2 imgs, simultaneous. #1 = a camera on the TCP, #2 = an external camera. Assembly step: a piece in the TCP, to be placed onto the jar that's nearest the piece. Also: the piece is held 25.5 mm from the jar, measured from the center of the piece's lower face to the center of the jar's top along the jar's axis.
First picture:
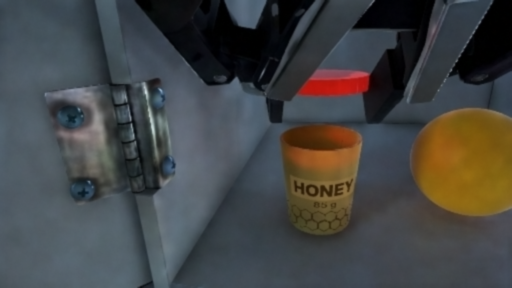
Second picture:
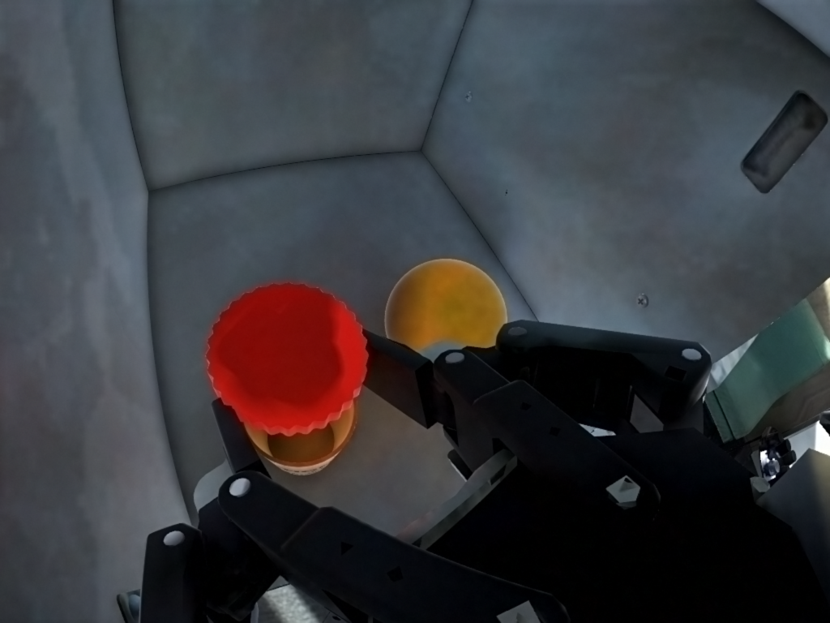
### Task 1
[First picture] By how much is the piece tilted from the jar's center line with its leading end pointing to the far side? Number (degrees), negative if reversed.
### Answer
-2
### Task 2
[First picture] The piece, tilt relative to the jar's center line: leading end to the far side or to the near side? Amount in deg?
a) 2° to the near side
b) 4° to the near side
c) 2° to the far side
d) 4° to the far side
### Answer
a
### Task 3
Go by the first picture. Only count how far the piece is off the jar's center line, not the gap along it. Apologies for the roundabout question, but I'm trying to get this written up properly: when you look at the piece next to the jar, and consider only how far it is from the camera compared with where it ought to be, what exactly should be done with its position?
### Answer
Move it closer to the camera
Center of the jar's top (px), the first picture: (320, 136)
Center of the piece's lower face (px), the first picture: (321, 88)
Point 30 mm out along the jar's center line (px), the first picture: (321, 82)
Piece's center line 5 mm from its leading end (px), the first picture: (321, 79)
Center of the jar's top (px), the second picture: (297, 406)
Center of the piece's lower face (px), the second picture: (287, 359)
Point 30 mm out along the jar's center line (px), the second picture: (294, 375)
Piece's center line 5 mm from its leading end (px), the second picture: (286, 352)
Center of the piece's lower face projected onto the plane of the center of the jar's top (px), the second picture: (290, 388)
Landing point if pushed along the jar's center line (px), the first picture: (320, 132)
